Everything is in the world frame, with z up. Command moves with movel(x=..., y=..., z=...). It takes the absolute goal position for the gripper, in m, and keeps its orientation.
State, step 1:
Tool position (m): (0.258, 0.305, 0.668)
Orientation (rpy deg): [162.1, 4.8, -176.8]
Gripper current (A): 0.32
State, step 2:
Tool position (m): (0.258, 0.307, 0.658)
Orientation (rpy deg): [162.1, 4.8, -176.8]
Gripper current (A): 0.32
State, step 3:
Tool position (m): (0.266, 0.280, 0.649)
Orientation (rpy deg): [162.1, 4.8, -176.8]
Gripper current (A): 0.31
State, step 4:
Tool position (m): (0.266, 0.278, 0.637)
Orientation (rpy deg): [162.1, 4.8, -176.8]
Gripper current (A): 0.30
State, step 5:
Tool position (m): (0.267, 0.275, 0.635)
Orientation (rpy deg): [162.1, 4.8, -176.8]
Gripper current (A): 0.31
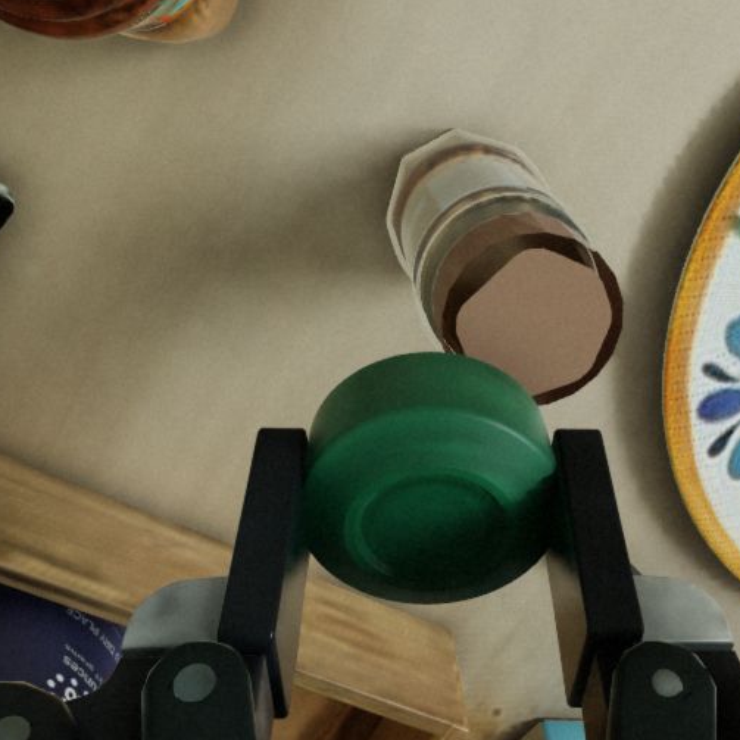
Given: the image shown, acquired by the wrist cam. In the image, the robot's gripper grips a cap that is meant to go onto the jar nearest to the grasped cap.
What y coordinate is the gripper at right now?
0.275 m
